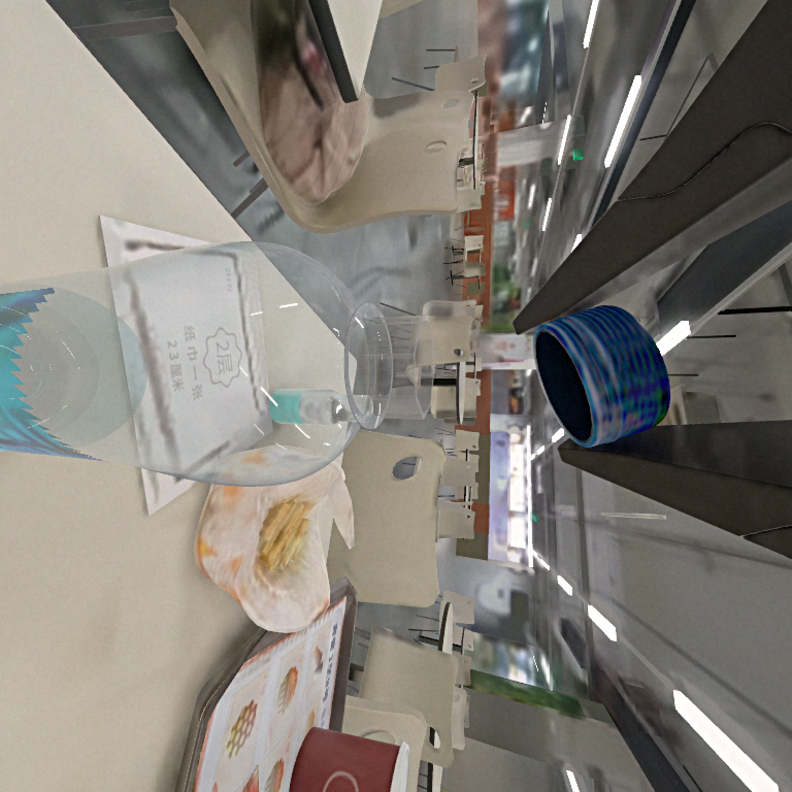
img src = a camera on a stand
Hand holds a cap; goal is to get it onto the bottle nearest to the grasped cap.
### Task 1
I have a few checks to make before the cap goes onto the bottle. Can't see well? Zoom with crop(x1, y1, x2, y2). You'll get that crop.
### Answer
crop(370, 260, 670, 560)
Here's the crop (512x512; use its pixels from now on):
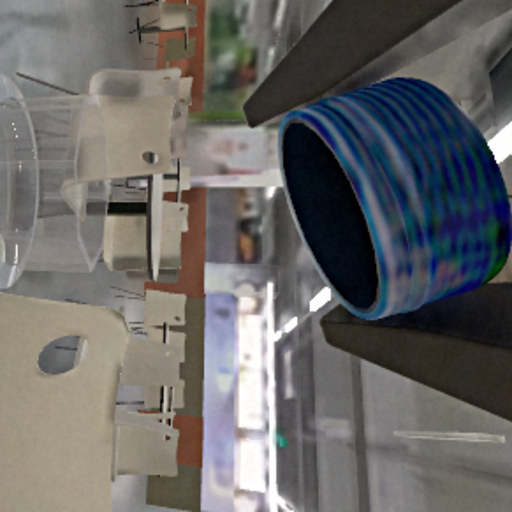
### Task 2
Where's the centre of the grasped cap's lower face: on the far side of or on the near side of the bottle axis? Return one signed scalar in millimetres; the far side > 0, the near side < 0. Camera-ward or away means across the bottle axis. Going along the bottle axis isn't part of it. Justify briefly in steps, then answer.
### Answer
Leading end at (321, 215), bottle at (94, 182)
Gap along the axis ≈ 33.0 mm
Pushed straight on, it lands at (102, 213)
Its miss has a component of 8.1 px to the far side
Scale that way ≈ 1.15 px/mm
Offset = 8.1 / 1.15 = 7.0 mm
Answer: 7.0
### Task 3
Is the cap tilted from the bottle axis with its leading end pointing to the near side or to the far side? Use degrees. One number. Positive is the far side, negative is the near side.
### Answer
-6
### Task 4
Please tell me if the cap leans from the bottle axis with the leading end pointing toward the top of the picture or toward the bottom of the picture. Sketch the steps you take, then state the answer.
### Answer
Leading end at (321, 215)
10 mm back along its center line: (392, 193)
If it were straight, that would be at (399, 216)
The difference has a component of 23.2 px toward the top of the picture
At about 6.95 px/mm, that's 23.2 / 6.95 = 3.3 mm
Its back end leans asin(3.3 / 10) = 19° that way, so its leading end points toward the bottom of the picture
Answer: down
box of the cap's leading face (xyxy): [276, 111, 382, 321]
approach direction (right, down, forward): [-0.96, -0.02, 0.28]
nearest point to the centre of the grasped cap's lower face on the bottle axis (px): (334, 180)
